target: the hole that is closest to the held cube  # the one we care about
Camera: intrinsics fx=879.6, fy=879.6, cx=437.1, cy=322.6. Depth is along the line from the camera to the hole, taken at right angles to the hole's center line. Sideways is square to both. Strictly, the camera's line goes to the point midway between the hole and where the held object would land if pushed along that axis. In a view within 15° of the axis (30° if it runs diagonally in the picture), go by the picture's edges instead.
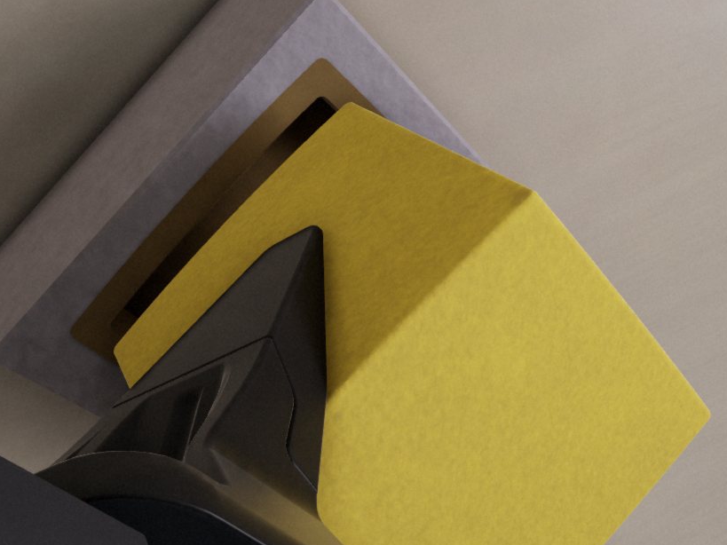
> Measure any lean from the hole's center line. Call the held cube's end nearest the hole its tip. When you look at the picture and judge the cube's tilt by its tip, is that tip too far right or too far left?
The tip is too far left.
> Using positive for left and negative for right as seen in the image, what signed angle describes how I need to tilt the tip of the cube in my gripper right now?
-5°
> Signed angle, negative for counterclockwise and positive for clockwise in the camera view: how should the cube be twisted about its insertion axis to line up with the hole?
-3°
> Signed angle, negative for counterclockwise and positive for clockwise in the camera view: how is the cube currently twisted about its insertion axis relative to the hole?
3°
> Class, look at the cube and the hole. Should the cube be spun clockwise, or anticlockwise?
anticlockwise
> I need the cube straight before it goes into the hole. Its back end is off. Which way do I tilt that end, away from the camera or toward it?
Away from the camera.
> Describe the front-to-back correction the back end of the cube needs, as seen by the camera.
Leaning away from the camera
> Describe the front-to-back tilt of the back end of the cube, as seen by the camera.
Leaning toward the camera
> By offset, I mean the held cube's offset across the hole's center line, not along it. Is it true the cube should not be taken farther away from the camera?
No
